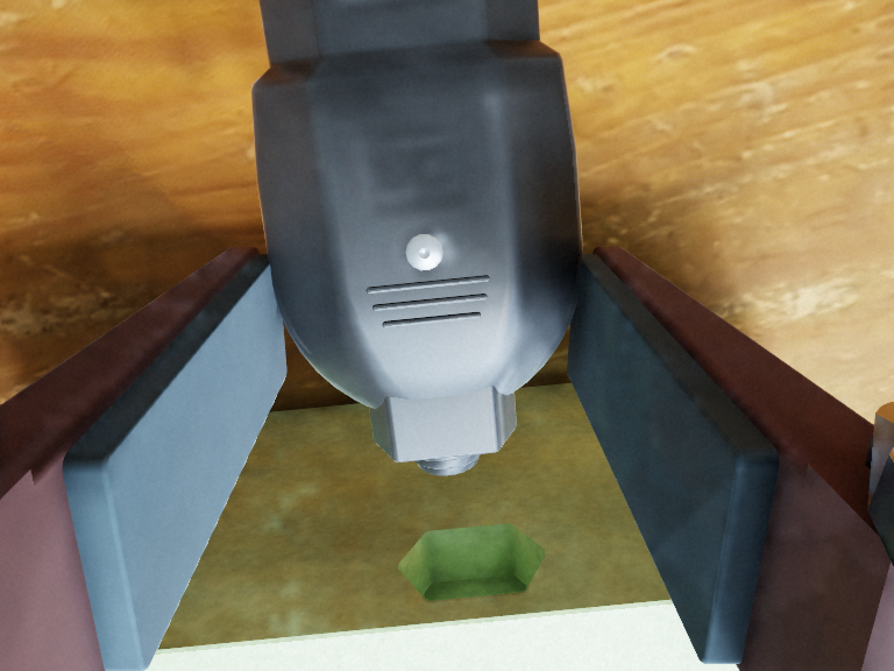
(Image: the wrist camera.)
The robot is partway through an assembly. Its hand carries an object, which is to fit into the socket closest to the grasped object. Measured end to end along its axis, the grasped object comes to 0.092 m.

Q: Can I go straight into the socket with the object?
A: Not yet. Move the object 2 mm right and 7 mm to the far side. Then push it straight in.
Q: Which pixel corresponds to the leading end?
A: [448, 461]
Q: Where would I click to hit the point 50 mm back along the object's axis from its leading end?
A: [413, 136]
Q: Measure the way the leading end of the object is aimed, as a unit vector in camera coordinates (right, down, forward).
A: [0.10, 0.94, 0.31]
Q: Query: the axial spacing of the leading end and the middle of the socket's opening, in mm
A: 23 mm
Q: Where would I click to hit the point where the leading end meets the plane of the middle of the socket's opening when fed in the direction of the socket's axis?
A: [460, 584]
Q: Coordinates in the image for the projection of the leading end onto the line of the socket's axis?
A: [460, 440]
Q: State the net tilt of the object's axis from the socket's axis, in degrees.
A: 0°
